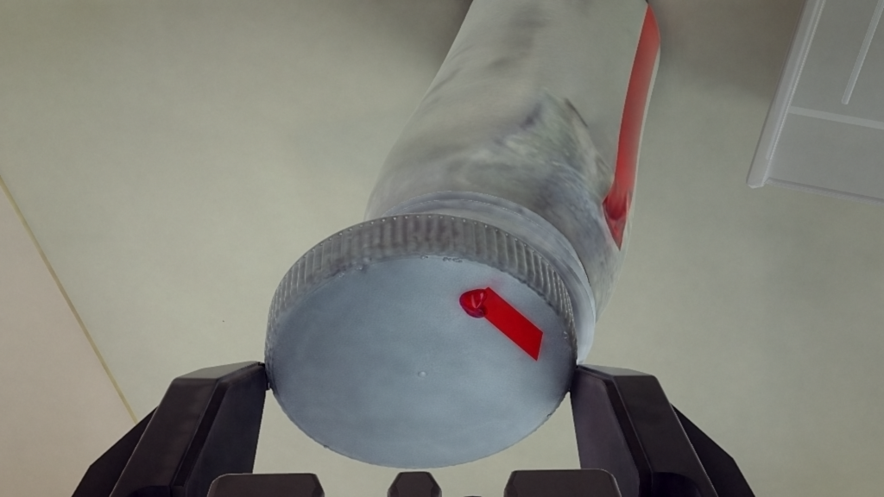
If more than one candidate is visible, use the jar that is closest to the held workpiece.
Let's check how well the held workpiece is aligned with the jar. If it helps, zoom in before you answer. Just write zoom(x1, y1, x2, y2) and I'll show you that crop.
zoom(230, 17, 710, 497)
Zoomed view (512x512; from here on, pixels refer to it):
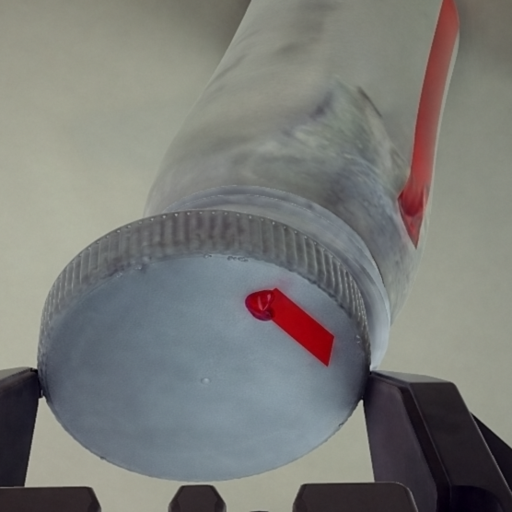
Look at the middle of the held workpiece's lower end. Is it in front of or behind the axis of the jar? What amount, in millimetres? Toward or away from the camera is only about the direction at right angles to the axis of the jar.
In front, 4 mm
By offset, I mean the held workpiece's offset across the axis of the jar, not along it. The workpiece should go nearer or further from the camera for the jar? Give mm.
Further, 4 mm.
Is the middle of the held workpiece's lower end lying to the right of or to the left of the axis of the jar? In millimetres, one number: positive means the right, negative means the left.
-6
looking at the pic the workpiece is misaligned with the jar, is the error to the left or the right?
to the left
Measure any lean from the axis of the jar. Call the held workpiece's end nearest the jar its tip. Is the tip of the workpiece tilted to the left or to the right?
The tip is tilted to the left.
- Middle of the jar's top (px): (250, 321)
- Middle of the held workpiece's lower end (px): (204, 337)
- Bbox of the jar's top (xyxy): [126, 214, 379, 412]
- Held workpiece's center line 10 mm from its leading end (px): (205, 383)
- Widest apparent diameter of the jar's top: 261 px
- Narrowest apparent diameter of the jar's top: 189 px
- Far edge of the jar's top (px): (218, 403)
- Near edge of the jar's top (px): (288, 224)
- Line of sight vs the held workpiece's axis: 44°
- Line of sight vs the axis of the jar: 44°
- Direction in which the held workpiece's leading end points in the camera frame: [-0.03, -0.62, 0.78]
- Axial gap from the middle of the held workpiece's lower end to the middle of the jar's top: 11 mm
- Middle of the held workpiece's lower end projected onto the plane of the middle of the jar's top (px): (221, 292)
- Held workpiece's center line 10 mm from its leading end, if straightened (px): (186, 381)
